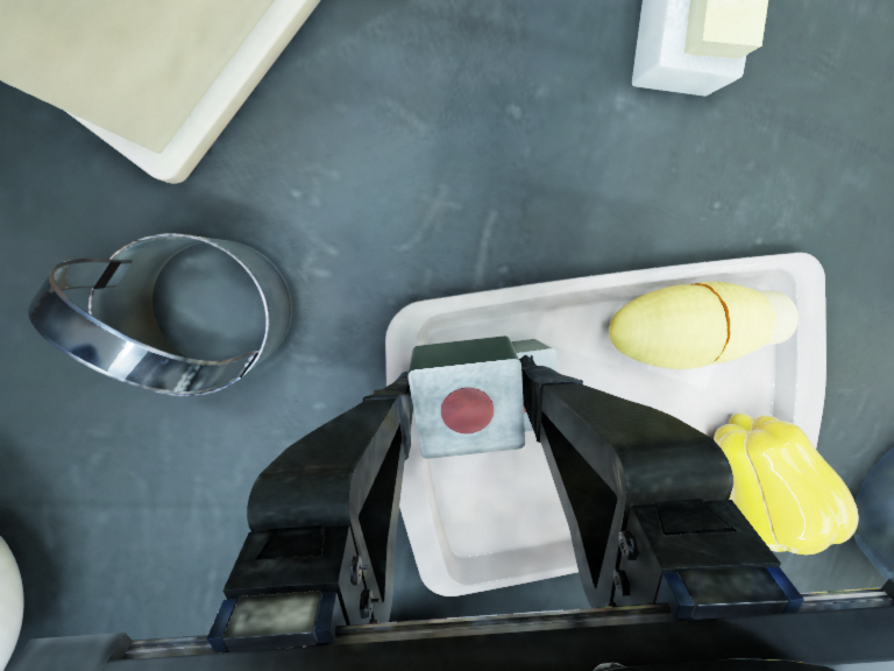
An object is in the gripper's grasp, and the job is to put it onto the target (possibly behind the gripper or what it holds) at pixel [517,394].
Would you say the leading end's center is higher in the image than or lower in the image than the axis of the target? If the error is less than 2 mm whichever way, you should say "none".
higher

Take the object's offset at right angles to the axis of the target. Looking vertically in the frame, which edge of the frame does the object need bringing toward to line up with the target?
The bottom edge

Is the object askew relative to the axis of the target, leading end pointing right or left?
right

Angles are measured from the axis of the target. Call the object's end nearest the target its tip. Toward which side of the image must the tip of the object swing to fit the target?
Left

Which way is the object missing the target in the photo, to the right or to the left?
It's missing it to the left.

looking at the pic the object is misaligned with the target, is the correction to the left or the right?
to the right

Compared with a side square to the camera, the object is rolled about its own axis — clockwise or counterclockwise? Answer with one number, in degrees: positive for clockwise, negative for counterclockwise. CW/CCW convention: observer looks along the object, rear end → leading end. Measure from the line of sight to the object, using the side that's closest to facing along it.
1

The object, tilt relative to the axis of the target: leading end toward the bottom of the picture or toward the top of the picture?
up

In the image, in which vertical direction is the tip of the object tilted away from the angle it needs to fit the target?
Up

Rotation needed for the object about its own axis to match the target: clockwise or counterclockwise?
clockwise

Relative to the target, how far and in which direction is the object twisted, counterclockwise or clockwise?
It's twisted 2° counterclockwise.

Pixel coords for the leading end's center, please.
[465, 381]

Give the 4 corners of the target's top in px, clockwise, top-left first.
[471, 359], [557, 347], [560, 427], [478, 440]

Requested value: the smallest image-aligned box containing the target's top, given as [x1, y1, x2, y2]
[471, 347, 560, 440]

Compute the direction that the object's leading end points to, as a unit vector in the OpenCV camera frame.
[-0.02, -0.36, 0.93]

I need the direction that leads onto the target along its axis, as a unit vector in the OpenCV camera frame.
[-0.14, -0.19, 0.97]

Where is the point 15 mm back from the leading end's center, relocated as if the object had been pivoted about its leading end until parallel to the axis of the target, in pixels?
[472, 394]

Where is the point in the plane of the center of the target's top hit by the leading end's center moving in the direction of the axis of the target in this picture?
[462, 377]
